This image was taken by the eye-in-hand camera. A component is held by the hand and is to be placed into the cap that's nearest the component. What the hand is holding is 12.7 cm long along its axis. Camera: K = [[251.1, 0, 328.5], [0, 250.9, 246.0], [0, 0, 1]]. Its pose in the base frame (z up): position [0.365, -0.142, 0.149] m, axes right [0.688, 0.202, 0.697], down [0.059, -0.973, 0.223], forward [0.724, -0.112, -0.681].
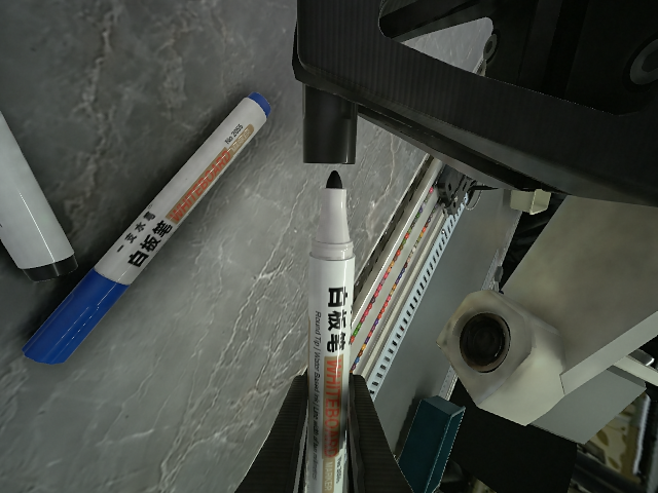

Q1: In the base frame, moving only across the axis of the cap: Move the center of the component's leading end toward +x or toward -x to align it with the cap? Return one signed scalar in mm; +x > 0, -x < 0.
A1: -1.2
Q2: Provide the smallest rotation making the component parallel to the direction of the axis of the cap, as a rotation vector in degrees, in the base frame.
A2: [3, 1, 3]
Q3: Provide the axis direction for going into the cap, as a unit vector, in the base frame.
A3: [-0.27, 0.96, 0.02]
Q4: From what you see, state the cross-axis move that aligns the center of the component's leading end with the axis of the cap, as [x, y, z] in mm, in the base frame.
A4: [-1.2, -0.3, -1.0]
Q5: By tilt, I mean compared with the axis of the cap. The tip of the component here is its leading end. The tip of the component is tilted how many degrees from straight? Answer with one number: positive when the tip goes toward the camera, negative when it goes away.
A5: -4°
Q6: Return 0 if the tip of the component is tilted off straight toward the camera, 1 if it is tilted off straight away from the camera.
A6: 1
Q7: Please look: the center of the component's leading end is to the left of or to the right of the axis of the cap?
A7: right
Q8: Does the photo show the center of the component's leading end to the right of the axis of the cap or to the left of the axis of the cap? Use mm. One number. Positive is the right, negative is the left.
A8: 1.6
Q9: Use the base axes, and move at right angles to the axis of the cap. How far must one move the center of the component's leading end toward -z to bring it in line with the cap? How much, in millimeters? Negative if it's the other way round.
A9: 1.0
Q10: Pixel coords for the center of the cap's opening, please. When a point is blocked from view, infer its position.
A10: (329, 163)
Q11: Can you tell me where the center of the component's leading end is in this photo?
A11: (334, 170)
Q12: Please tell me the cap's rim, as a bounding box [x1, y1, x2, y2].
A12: [306, 163, 351, 164]
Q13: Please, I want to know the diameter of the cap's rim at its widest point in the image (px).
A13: 45
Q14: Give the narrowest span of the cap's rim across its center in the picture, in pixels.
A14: 0
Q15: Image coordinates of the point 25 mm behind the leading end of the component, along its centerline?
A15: (331, 257)
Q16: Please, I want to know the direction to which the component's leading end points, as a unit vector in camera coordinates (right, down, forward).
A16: [0.03, -0.97, -0.25]
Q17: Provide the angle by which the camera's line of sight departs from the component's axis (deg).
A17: 87
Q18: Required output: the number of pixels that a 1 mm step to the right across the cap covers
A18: 3.7
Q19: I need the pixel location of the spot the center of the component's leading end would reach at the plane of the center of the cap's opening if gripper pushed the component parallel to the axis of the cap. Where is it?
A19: (334, 163)
